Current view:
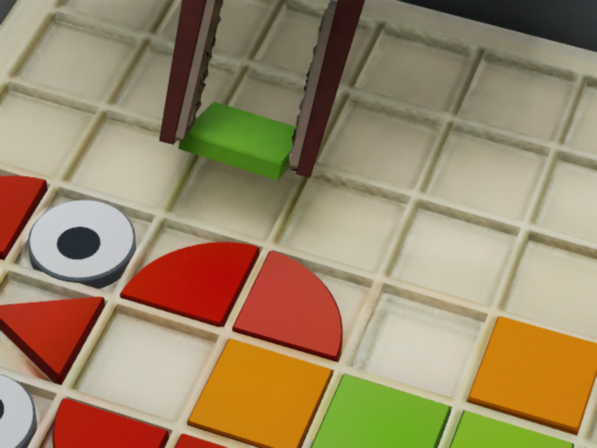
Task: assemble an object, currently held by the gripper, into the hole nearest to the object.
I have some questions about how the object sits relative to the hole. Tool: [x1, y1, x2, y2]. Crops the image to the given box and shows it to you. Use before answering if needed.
[100, 60, 330, 290]
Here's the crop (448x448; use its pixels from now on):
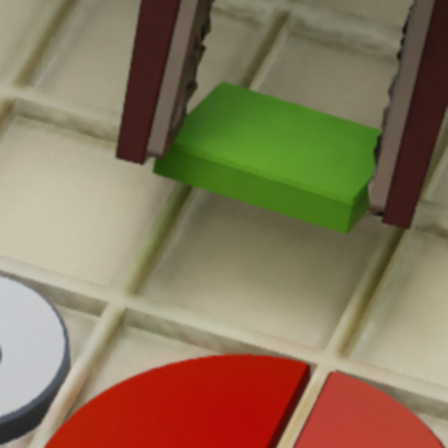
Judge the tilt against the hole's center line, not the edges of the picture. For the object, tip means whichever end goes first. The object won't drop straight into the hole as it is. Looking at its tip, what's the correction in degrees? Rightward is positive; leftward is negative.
+12.2°
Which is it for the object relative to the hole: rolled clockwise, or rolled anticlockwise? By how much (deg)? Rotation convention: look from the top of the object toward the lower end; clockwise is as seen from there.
2.2° anticlockwise
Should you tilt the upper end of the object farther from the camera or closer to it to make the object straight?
closer
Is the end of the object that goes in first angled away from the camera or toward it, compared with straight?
toward
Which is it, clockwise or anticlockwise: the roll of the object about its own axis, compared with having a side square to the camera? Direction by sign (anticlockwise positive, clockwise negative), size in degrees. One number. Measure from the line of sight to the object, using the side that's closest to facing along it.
-12.0
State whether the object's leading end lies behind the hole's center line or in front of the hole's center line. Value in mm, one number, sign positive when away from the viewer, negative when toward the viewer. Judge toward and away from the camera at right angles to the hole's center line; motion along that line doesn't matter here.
5.3
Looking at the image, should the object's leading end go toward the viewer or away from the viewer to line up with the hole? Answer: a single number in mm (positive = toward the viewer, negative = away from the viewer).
5.3
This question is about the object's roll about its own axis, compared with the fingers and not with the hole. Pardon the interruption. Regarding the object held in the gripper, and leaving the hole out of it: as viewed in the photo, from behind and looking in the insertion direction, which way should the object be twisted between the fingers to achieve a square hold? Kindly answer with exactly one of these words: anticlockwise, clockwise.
anticlockwise
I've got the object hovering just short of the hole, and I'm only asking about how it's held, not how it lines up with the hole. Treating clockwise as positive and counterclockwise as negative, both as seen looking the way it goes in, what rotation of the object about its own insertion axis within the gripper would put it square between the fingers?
-9.7°
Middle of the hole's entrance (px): (267, 249)
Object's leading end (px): (278, 171)
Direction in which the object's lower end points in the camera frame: [-0.22, 0.89, 0.40]
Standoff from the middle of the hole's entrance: 8.9 mm
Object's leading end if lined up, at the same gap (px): (267, 201)
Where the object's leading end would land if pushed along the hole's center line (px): (278, 219)
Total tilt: 26.6°
